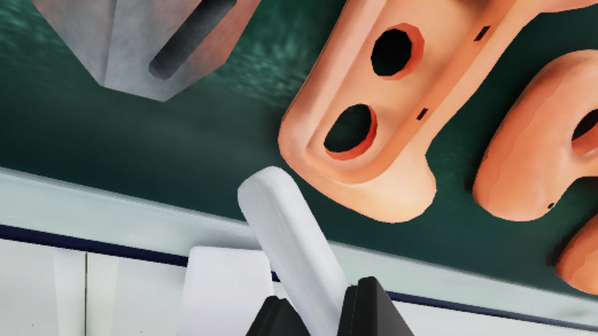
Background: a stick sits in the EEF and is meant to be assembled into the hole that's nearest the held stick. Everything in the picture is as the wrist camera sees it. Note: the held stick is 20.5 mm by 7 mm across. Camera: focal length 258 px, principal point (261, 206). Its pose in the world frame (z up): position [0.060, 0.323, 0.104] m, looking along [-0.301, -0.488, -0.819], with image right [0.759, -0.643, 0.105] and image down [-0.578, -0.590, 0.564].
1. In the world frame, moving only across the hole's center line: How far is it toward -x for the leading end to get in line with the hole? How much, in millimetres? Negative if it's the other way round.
-10.6
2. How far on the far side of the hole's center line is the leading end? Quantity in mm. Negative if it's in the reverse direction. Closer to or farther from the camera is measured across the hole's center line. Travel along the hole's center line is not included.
13.0
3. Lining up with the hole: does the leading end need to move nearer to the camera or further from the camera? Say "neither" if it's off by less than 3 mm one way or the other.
Nearer
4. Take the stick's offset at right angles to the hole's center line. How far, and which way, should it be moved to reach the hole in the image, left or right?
8.3 mm right
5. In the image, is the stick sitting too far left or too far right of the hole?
Left
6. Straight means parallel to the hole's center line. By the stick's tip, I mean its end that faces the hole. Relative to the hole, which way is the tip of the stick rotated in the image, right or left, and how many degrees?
Right, 10 degrees
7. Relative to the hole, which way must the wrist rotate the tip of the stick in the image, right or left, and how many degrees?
Left, 10 degrees
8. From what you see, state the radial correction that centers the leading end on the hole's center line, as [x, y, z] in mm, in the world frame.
[10.6, 5.0, 10.0]
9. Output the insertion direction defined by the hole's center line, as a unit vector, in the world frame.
[0.00, 0.90, -0.45]
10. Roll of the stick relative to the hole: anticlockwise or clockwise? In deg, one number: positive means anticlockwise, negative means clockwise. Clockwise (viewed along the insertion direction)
42
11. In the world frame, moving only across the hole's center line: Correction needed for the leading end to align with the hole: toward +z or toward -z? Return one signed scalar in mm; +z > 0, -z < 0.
10.0
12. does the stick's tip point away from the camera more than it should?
yes
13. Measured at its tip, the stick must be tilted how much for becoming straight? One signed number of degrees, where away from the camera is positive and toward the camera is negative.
-2°
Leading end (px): (253, 175)
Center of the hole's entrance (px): (191, 34)
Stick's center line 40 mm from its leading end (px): (326, 310)
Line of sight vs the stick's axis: 86 degrees
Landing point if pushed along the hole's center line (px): (182, 86)
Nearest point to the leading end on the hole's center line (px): (280, 149)
